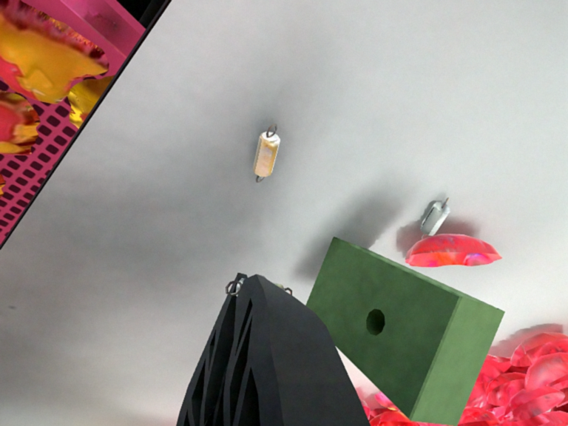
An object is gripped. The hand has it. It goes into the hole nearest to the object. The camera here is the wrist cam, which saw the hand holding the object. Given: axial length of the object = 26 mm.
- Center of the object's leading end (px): [292, 295]
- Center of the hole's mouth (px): [375, 321]
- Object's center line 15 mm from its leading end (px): [256, 291]
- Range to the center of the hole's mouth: 14.2 cm
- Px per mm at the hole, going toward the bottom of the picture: 2.8
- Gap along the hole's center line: 31 mm
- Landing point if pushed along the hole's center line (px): [356, 313]
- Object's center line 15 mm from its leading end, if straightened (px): [255, 286]

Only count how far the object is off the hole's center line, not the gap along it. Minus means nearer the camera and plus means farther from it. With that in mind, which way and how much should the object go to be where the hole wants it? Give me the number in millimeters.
-11 mm

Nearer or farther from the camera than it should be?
farther

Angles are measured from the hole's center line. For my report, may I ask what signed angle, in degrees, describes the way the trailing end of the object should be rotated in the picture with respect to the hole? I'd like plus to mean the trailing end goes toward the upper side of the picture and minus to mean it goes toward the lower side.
+6°

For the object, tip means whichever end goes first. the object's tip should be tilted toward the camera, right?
yes

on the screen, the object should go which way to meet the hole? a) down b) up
a
